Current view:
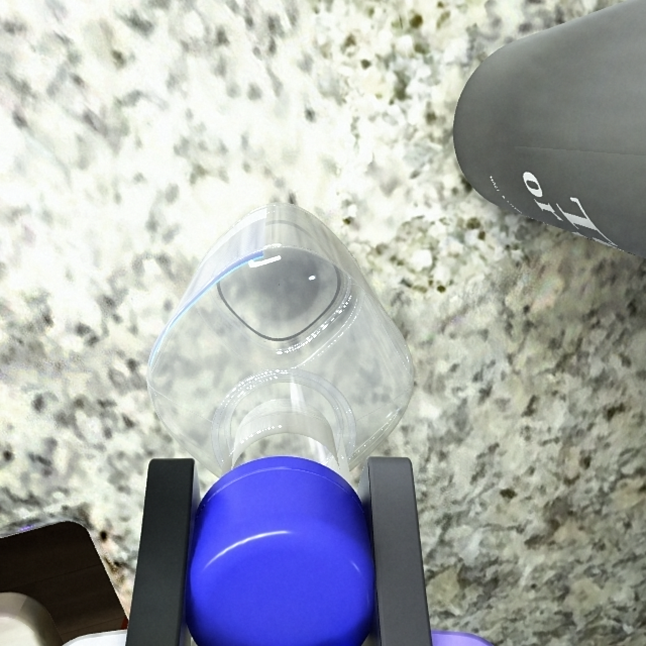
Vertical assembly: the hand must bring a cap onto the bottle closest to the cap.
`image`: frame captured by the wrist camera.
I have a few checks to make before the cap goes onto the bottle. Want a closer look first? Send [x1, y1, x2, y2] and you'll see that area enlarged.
[110, 350, 400, 640]
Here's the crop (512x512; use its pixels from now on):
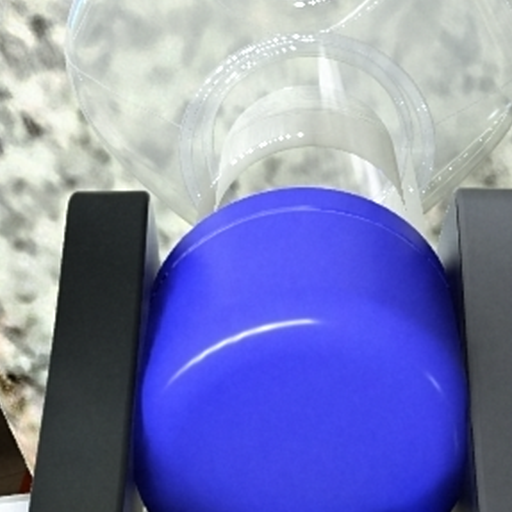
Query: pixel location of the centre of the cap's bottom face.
[301, 325]
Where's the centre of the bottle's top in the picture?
[310, 236]
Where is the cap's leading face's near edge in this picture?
[297, 185]
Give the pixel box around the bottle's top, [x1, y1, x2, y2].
[194, 130, 425, 337]
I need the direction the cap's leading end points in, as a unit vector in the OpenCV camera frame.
[-0.08, -0.28, 0.96]
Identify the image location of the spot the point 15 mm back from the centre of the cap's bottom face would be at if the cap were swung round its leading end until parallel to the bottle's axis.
[303, 428]
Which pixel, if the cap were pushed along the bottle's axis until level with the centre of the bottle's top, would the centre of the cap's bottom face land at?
[300, 240]
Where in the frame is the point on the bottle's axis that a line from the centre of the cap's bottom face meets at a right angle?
[313, 320]
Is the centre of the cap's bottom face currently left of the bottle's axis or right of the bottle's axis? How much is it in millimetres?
left, 1 mm
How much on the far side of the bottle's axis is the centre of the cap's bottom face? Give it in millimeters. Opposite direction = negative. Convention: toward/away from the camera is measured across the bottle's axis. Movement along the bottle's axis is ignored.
0
